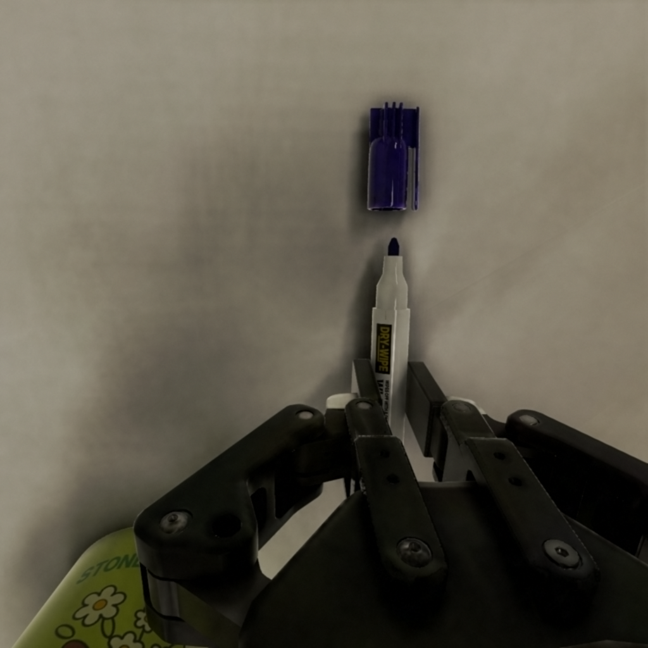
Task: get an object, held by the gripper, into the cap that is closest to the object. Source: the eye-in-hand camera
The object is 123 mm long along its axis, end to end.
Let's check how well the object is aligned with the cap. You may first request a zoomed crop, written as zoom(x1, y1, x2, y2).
zoom(340, 170, 480, 310)
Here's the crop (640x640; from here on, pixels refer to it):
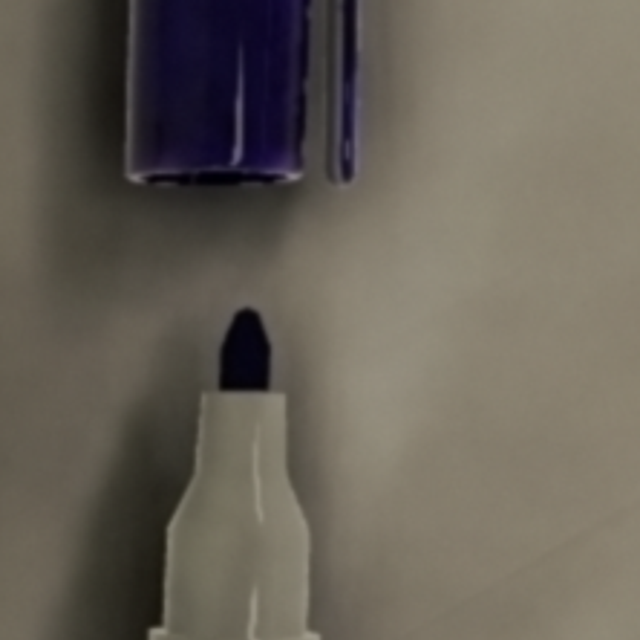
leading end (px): (247, 306)
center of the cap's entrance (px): (213, 177)
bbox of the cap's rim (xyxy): [138, 169, 289, 184]
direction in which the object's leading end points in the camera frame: [0.02, -0.99, -0.12]
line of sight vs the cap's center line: 85 deg
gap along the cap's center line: 11 mm
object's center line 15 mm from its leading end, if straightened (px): (240, 479)
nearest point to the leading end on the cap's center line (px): (209, 307)
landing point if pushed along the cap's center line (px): (252, 173)

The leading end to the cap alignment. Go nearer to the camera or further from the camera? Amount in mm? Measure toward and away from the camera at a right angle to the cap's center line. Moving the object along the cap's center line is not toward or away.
Unclear from this view: probably between 2 mm nearer and 9 mm further. A closer look or another angle would help.

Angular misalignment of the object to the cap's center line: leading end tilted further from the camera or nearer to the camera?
further

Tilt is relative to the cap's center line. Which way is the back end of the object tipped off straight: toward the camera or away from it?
The back end is tipped toward the camera.

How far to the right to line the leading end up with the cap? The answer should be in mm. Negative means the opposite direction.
-3

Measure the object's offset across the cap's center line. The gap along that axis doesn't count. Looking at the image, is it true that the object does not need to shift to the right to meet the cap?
Yes
